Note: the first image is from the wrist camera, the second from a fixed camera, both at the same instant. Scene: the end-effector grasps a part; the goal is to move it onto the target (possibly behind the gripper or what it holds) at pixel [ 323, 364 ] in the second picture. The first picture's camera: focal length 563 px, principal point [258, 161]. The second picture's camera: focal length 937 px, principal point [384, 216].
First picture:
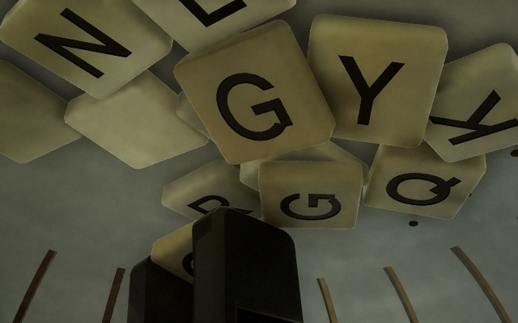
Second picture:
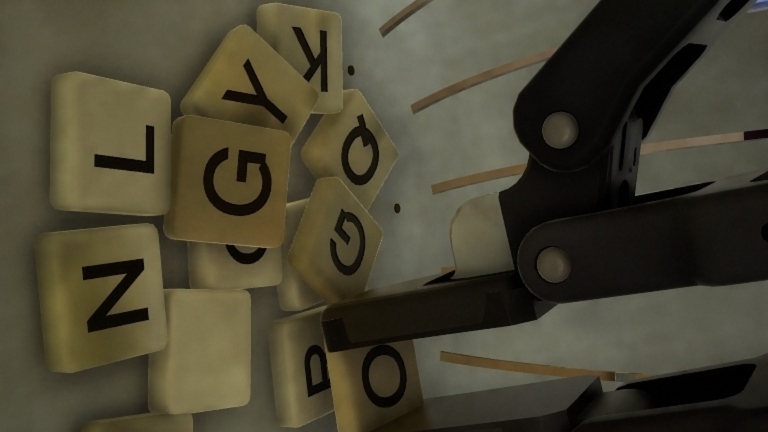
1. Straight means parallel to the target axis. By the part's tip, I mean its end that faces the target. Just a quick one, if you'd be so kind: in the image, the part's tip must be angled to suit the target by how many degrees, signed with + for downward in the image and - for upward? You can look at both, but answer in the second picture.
-6°
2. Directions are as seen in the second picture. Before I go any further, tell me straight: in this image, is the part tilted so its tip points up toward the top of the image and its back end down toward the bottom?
No
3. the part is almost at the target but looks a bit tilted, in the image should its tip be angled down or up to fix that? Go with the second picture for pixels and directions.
its tip should be angled up.
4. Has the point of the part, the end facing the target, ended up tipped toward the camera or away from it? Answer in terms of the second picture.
Away from it
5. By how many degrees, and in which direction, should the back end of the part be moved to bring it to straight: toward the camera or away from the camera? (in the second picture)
11°, away from the camera
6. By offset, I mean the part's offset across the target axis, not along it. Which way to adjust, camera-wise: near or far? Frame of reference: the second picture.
Near.
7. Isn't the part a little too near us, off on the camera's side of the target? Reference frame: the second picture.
No
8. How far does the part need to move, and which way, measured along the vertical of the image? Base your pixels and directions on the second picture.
1.9 mm toward the top
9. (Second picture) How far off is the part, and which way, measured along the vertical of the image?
1.9 mm toward the bottom
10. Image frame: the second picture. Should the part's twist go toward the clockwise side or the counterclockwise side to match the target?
counterclockwise
